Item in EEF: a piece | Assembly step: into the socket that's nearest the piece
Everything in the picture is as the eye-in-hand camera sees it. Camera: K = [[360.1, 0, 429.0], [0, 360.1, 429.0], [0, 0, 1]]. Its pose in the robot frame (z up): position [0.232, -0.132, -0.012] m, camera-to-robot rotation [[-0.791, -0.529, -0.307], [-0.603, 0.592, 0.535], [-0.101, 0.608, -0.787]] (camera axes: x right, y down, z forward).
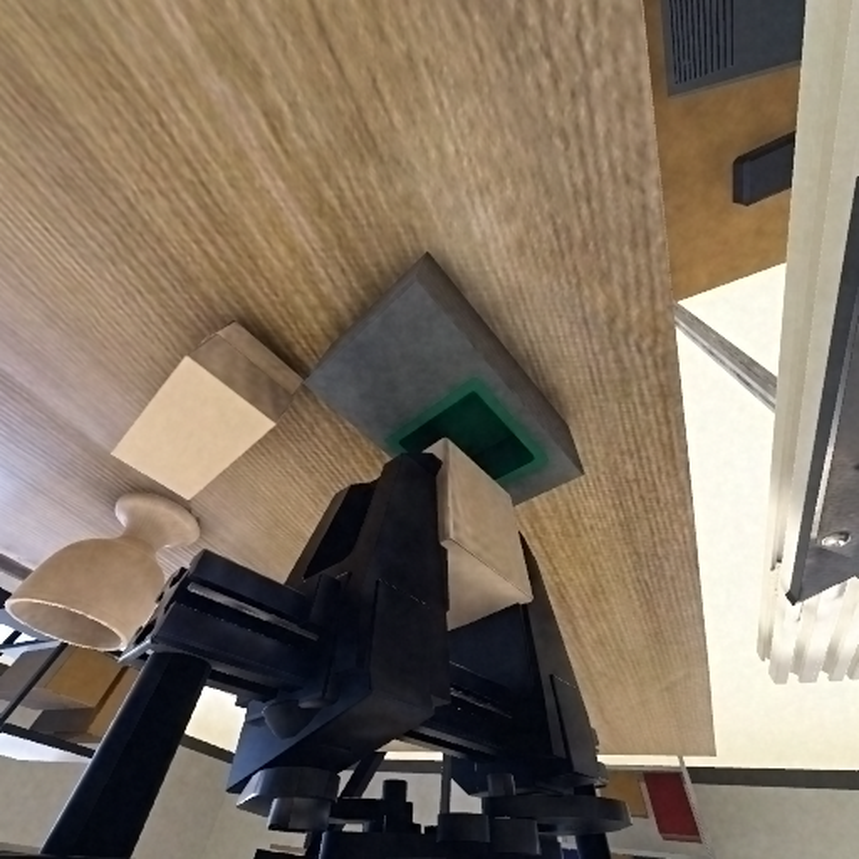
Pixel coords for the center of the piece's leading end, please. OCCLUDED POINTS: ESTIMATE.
[440, 492]
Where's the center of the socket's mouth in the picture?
[466, 450]
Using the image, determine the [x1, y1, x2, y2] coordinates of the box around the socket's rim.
[396, 390, 537, 497]
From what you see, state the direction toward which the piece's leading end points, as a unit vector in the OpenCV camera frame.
[0.01, -0.61, 0.79]
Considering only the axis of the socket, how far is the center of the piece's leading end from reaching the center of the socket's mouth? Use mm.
14.8 mm
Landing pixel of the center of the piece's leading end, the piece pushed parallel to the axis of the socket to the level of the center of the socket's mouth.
[443, 457]
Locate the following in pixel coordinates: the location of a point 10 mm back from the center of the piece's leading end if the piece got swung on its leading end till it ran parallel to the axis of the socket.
[437, 520]
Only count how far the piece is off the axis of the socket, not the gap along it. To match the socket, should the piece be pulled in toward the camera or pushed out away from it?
Pulled in
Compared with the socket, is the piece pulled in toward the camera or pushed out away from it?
Pushed out
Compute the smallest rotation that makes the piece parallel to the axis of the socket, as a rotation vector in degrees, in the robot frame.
[-3, 4, 0]
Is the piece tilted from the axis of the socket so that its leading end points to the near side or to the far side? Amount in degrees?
0.0°
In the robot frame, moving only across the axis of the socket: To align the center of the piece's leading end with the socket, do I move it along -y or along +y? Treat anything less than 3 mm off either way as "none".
-y
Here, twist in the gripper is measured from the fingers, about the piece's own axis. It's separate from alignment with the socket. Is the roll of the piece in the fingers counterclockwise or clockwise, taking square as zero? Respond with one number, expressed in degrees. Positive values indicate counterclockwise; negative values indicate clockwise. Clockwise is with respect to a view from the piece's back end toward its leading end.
-0.7
